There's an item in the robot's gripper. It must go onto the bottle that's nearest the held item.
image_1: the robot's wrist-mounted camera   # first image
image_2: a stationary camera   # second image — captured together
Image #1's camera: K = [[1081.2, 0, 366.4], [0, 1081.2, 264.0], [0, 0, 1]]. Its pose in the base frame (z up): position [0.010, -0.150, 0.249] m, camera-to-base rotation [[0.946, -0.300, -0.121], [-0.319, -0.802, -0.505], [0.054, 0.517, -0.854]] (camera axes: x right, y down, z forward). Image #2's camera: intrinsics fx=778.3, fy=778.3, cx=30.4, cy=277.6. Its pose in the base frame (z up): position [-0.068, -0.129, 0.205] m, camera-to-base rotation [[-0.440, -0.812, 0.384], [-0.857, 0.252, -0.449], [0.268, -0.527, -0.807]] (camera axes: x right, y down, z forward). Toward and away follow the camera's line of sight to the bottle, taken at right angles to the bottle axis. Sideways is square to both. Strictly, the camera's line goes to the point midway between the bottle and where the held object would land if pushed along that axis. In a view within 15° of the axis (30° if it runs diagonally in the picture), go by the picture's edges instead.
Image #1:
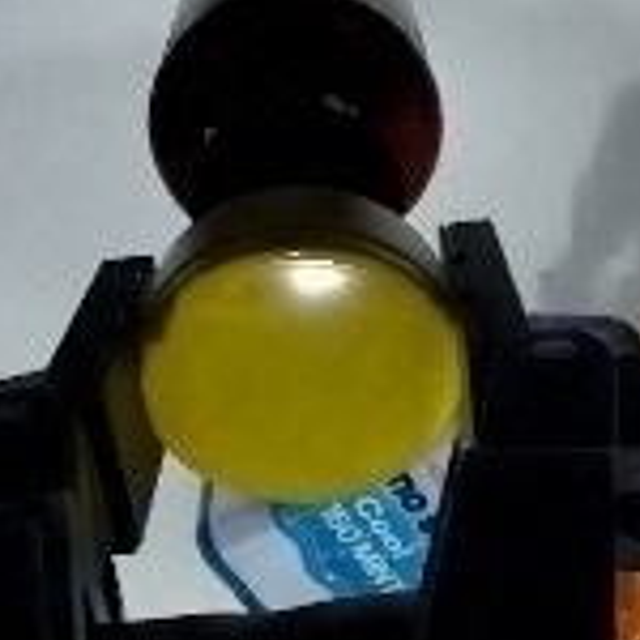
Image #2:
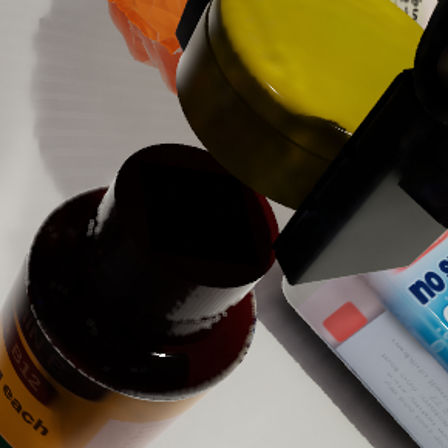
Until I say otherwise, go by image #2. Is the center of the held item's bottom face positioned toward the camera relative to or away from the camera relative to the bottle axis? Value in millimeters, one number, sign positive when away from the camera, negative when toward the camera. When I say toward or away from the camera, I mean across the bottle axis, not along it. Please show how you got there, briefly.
Image #2: leading end at (291, 117), bottle at (198, 211)
Image #1: leading end at (301, 318), bottle at (296, 202)
Let g be the gap along the axis, d the offset away from image #2's camera, and s the offset to the right in image #2
s ≈ 2.8 mm
In image #2 it looks 20.3 mm out along the axis: 0.73 g + 0.69 d - 0.01 s = 20.3
In image #1 it looks 0.6 mm across the axis (right is positive): 0.75 d - 0.66 s = 0.6
Solving: g = 24.8 mm, d = 3.3 mm
Answer: 3.3
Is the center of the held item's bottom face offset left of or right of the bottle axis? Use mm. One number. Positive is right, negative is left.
2.8
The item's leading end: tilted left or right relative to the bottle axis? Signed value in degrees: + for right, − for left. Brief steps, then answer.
Leading end at (291, 117)
10 mm back along its center line: (328, 70)
If it were straight, that would be at (327, 70)
The difference has a component of 0.9 px right
At about 6.85 px/mm, that's 0.9 / 6.85 = 0.1 mm
Its back end leans asin(0.1 / 10) = 1° that way, so its leading end points left
Answer: -1
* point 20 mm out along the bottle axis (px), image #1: (296, 272)
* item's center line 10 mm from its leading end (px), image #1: (301, 365)
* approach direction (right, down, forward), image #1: [-0.05, -0.52, 0.85]
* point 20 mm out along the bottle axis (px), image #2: (253, 137)
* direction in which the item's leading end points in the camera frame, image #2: [-0.29, 0.53, 0.80]
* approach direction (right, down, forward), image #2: [-0.27, 0.53, 0.81]
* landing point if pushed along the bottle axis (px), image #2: (218, 210)
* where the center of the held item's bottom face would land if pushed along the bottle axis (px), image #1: (300, 227)
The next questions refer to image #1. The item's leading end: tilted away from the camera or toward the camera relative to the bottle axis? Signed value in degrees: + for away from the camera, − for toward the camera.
-1
